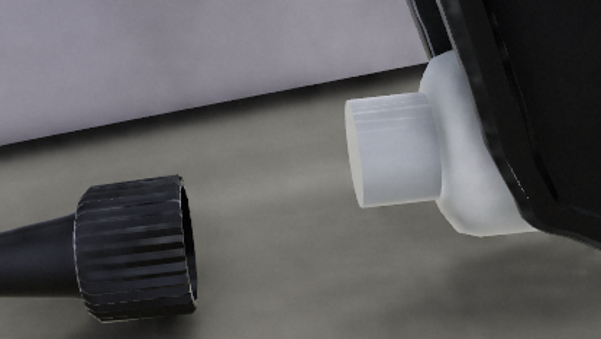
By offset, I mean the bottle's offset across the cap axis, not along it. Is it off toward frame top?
Yes

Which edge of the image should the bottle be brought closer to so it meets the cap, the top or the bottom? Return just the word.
bottom

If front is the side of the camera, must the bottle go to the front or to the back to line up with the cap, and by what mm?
To the back, 3.2 mm.
